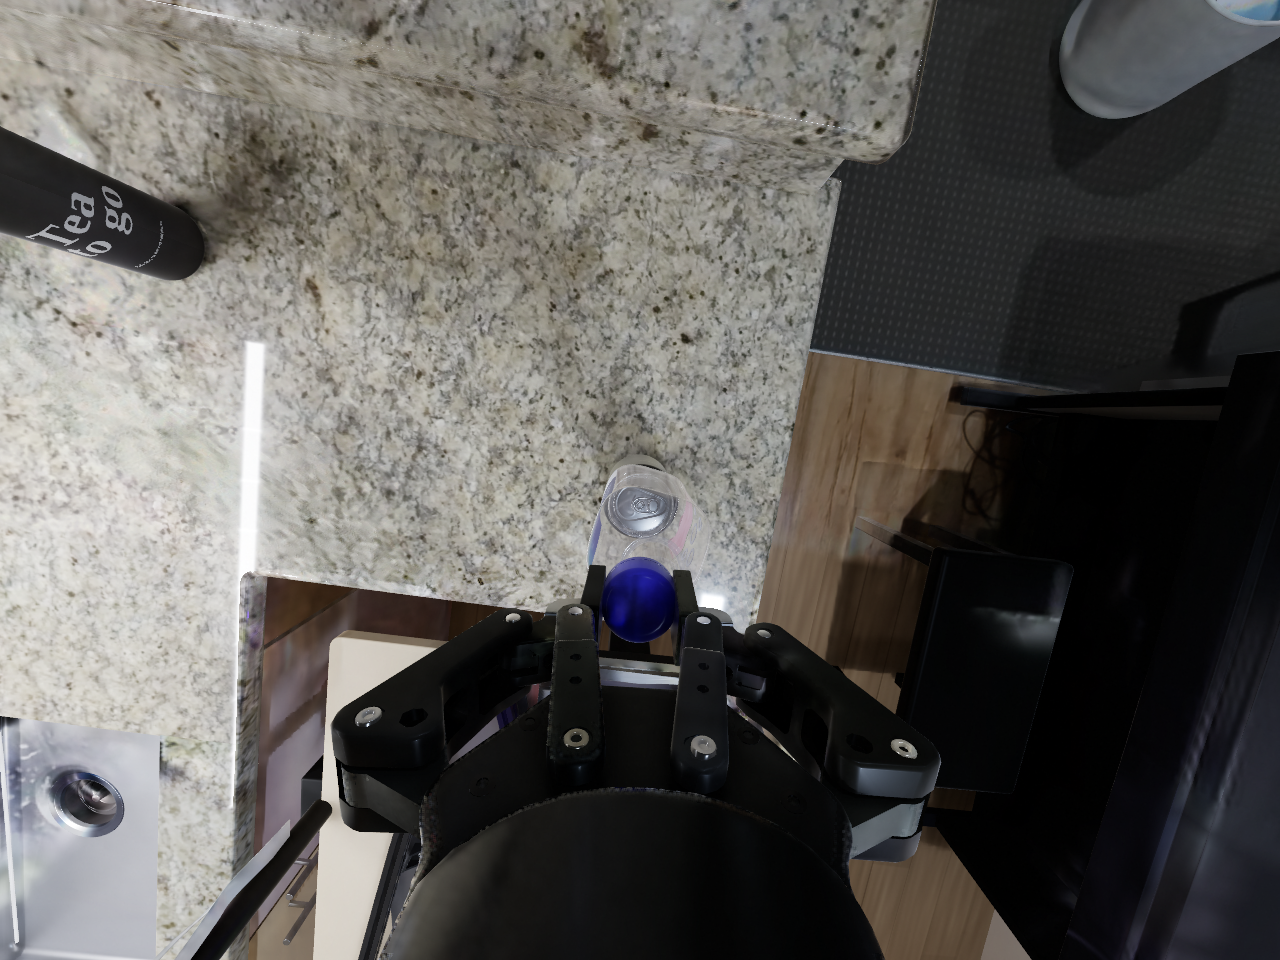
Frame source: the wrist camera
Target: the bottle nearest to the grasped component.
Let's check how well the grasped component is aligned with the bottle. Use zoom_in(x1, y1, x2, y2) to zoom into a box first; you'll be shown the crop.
zoom_in(540, 500, 710, 670)
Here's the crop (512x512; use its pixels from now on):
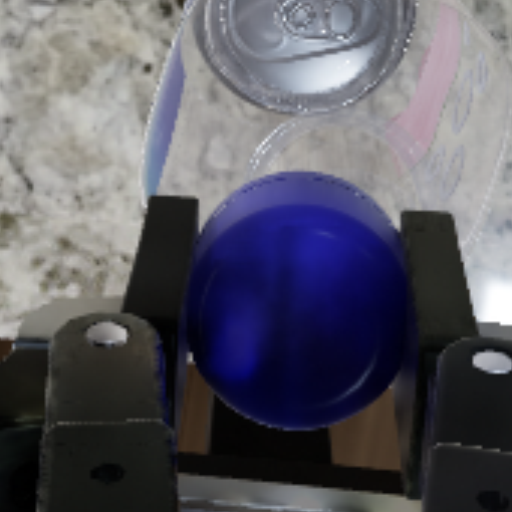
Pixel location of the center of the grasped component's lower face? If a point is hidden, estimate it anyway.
(299, 276)
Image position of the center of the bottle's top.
(345, 250)
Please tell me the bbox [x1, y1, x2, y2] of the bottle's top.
[259, 168, 431, 332]
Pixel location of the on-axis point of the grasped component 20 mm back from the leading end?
(298, 327)
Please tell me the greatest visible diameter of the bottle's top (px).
172 px
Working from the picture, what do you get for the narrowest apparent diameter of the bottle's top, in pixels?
162 px
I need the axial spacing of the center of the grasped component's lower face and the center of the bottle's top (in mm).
10 mm
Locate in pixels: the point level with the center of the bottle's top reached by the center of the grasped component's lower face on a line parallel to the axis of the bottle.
(297, 250)
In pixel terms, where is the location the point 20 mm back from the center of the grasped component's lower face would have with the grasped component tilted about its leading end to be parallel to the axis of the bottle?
(302, 337)
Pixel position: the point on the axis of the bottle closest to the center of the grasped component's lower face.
(349, 276)
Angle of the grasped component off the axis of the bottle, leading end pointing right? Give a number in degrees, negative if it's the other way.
1
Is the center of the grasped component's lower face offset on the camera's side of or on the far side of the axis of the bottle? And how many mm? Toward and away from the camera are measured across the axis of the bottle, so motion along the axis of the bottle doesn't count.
Camera's side, 1 mm
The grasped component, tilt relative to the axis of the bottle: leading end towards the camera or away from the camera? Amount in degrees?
Away, 4 deg
